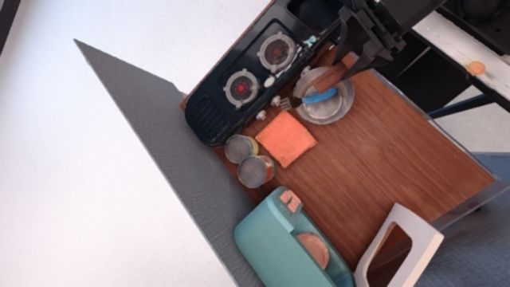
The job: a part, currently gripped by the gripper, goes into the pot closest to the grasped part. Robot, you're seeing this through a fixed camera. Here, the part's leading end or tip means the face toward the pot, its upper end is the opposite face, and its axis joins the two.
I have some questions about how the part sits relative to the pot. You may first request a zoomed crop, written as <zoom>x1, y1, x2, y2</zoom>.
<zoom>260, 10, 400, 150</zoom>
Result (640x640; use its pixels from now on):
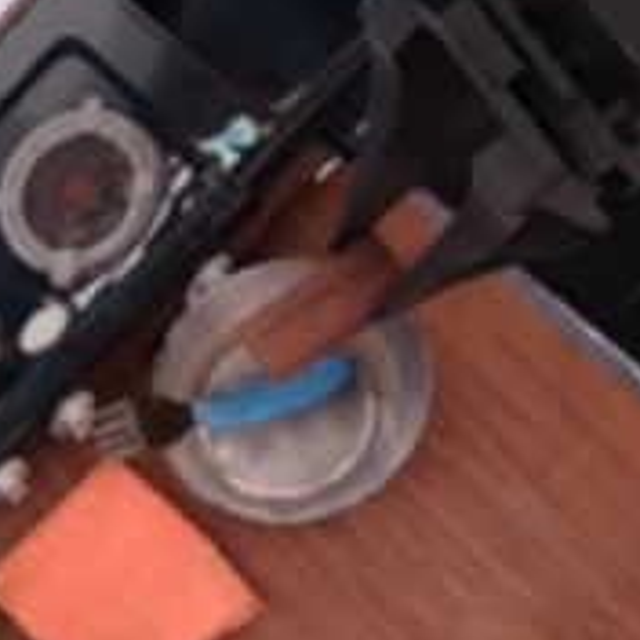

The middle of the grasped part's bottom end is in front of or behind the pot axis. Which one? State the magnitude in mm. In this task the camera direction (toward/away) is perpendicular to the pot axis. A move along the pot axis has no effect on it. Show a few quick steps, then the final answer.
Leading end at (322, 311), pot at (284, 389)
Gap along the axis ≈ 13.2 mm
Pushed straight in, it lands at (320, 322)
Its miss has a component of 67.4 px away from the viewer
Scale that way ≈ 2.25 px/mm
Offset = 67.4 / 2.25 = 30.0 mm
Answer: behind, 30.0 mm

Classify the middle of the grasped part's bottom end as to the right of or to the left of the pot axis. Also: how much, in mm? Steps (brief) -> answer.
Leading end at (322, 311), pot at (284, 389)
Gap along the axis ≈ 13.2 mm
Pushed straight in, it lands at (320, 322)
Its miss has a component of 30.6 px to the right
Scale that way ≈ 2.38 px/mm
Offset = 30.6 / 2.38 = 12.9 mm
Answer: right, 12.9 mm

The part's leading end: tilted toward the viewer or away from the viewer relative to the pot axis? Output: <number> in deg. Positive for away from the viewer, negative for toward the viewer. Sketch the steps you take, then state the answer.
Leading end at (322, 311)
10 mm back along its center line: (322, 303)
If it were straight, that would be at (323, 303)
The difference has a component of 0.6 px away from the viewer
At about 2.39 px/mm, that's 0.6 / 2.39 = 0.3 mm
Its upper end leans asin(0.3 / 10) = 2° that way, so its leading end points toward the viewer
Answer: -2

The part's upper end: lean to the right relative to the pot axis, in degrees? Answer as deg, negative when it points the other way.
-1
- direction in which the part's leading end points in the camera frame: [0.32, 0.06, 0.94]
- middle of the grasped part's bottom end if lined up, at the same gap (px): (285, 381)
